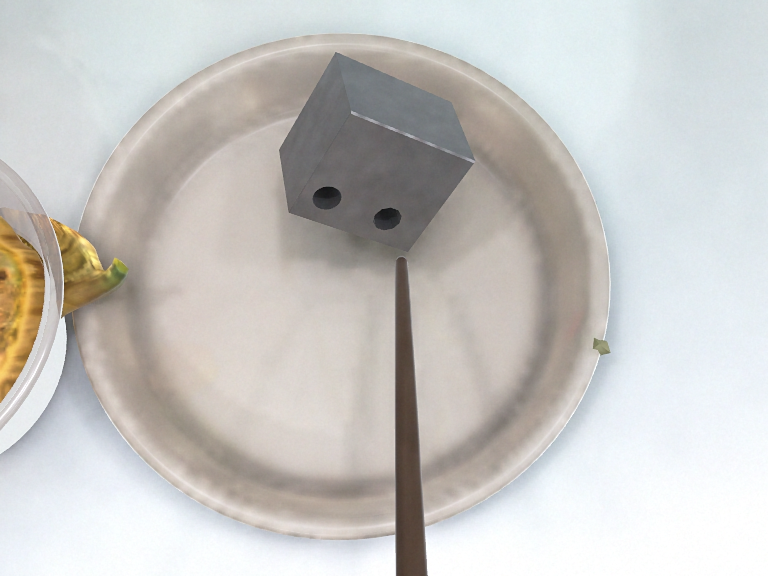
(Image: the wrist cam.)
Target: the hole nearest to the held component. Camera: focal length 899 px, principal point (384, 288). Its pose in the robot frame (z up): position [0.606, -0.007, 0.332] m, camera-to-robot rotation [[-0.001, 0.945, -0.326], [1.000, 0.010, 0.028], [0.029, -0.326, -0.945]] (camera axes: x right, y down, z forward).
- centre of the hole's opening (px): (387, 219)
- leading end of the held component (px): (401, 259)
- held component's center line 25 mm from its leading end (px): (402, 305)
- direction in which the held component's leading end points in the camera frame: [0.00, -0.56, 0.83]
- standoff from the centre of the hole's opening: 22.3 mm
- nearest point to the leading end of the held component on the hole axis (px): (399, 263)
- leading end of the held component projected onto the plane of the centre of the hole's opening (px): (389, 214)
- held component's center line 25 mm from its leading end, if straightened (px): (416, 316)
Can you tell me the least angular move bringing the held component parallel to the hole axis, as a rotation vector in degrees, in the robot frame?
[-6, 10, 8]
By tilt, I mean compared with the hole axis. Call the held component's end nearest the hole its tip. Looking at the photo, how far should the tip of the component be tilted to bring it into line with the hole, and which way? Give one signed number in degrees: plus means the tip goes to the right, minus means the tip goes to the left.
-7°
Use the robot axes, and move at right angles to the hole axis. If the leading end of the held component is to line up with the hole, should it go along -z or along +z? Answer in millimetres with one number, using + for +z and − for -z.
-1.5
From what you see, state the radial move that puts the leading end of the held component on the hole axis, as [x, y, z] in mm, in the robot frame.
[0.8, -0.5, -1.5]
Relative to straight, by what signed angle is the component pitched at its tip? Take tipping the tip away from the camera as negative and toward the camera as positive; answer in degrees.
-12°
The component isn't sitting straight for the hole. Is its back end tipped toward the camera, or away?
Toward
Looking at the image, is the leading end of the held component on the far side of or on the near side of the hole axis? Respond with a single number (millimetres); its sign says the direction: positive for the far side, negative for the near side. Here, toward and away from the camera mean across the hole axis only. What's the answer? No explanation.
-1.6
